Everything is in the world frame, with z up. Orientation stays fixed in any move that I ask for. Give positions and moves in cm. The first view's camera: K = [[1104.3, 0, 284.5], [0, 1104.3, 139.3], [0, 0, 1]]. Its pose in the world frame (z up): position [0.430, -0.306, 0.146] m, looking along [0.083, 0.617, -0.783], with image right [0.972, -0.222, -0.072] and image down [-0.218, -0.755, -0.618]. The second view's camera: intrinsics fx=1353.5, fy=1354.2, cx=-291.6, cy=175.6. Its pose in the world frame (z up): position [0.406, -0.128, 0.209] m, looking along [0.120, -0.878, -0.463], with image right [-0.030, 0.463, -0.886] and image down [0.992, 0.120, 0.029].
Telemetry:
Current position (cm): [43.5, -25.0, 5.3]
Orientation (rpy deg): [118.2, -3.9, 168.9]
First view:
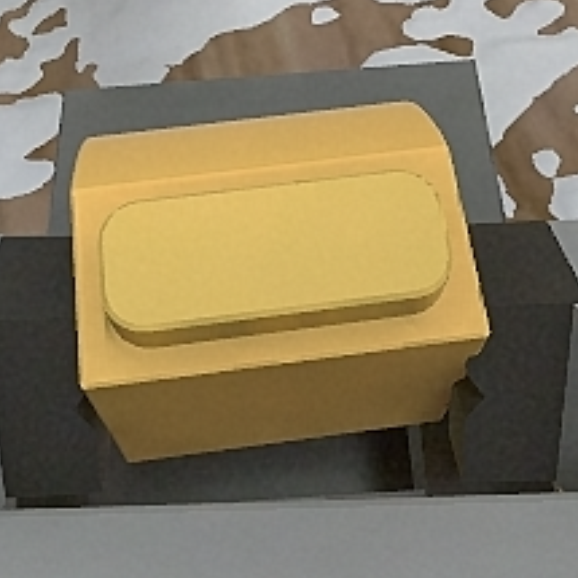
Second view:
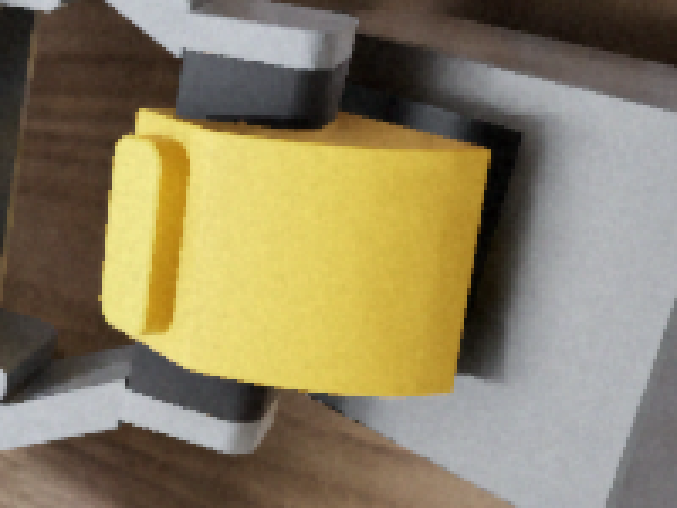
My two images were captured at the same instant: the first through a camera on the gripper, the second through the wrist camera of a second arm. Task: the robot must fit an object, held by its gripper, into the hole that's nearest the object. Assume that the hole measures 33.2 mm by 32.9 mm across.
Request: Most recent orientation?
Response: [118.2, -3.9, 168.9]
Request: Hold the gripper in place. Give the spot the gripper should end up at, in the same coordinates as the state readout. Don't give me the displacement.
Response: [43.5, -25.0, 5.3]
